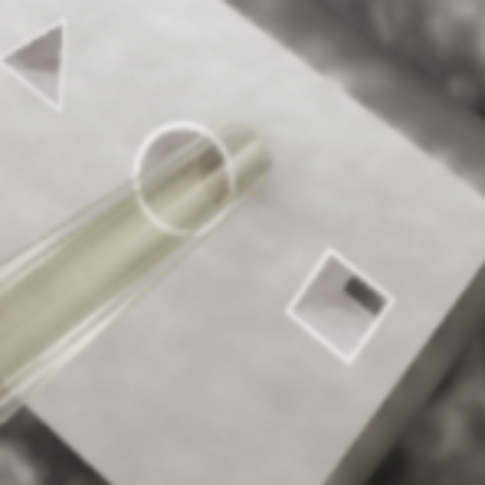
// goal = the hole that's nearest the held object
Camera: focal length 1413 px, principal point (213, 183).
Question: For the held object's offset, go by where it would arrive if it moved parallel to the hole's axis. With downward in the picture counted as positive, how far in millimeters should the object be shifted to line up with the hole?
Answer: +1 mm

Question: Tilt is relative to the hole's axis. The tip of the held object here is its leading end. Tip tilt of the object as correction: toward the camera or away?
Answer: As correction, the tip should be tilted 9° toward the camera.

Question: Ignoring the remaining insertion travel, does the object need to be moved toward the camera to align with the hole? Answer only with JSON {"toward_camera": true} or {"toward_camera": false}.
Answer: {"toward_camera": false}

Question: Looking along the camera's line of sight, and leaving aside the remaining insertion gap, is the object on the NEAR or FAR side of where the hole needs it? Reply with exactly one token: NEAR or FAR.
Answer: NEAR

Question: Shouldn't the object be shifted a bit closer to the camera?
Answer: No

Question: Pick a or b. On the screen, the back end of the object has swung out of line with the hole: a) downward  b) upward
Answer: a
